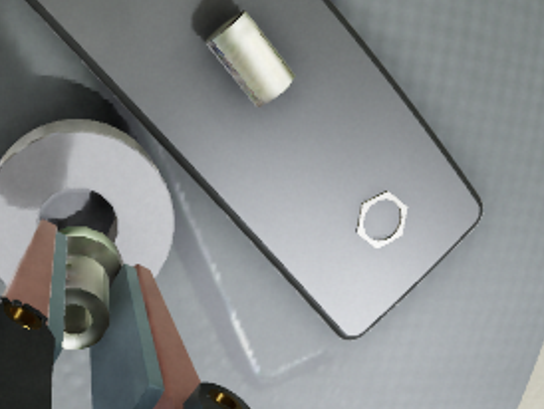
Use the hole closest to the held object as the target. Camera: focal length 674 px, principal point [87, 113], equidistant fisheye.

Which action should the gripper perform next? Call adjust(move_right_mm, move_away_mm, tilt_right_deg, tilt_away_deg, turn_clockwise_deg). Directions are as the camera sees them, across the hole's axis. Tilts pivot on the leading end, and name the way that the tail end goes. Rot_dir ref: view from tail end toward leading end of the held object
adjust(0.2, -1.5, 3, -3, 0)
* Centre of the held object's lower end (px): [77, 269]
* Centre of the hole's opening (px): [77, 227]
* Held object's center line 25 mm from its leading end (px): [73, 315]
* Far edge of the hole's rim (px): [78, 266]
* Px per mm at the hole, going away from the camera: 3.1
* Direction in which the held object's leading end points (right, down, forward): [0.03, -0.19, 0.98]
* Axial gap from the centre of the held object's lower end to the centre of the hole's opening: 31 mm
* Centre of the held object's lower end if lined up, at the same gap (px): [78, 264]
